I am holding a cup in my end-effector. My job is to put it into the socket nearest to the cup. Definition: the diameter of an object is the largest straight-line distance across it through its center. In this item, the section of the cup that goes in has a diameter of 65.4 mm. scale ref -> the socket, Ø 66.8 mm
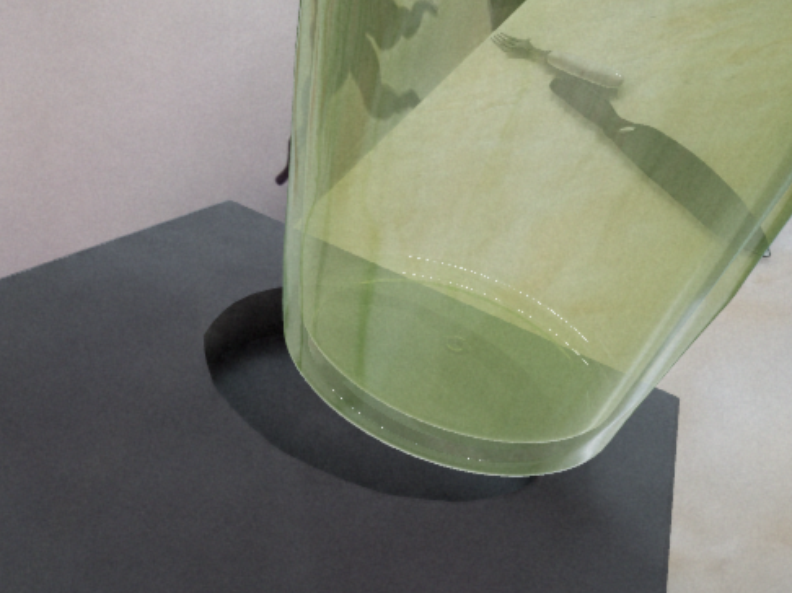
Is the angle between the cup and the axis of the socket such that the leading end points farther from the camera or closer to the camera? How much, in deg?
farther, 4°
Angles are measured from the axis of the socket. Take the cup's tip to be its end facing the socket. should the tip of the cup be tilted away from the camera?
no
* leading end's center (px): (449, 358)
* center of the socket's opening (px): (386, 372)
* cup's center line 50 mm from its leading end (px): (548, 92)
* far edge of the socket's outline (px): (416, 304)
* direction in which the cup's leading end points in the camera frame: [-0.25, 0.83, 0.50]
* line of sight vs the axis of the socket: 60°
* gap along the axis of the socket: 6.8 mm
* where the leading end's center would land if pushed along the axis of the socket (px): (438, 388)
